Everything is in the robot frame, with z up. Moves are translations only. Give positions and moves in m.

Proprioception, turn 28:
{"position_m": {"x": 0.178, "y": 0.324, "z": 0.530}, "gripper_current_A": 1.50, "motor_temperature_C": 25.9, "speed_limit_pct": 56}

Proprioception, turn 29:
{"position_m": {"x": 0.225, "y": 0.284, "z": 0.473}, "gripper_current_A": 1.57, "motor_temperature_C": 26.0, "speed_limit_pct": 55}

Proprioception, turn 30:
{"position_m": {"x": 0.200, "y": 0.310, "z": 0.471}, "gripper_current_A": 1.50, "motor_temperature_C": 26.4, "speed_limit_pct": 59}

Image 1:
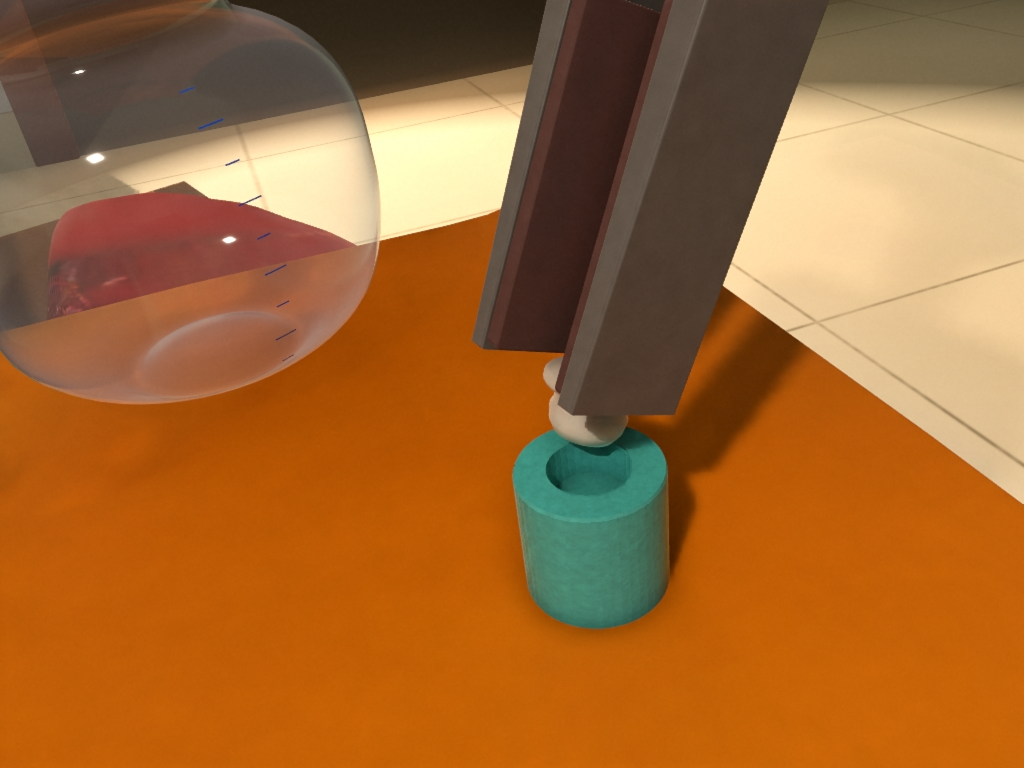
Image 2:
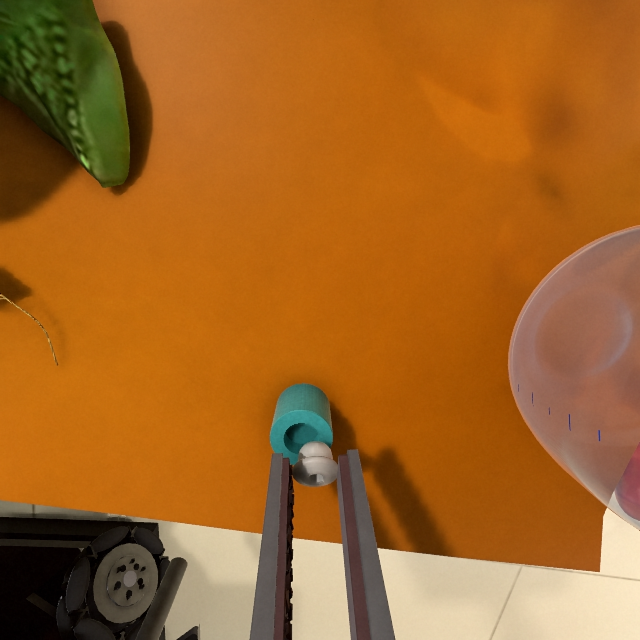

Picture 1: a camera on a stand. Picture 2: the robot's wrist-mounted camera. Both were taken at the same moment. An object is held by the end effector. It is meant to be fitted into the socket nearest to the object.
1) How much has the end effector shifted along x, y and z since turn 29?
{"x": -0.025, "y": 0.026, "z": -0.002}
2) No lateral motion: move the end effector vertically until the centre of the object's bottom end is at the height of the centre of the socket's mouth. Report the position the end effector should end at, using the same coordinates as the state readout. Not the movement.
{"x": 0.200, "y": 0.310, "z": 0.469}
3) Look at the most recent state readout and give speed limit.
59%
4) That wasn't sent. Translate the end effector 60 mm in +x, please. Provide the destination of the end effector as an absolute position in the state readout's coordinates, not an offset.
{"x": 0.260, "y": 0.310, "z": 0.471}
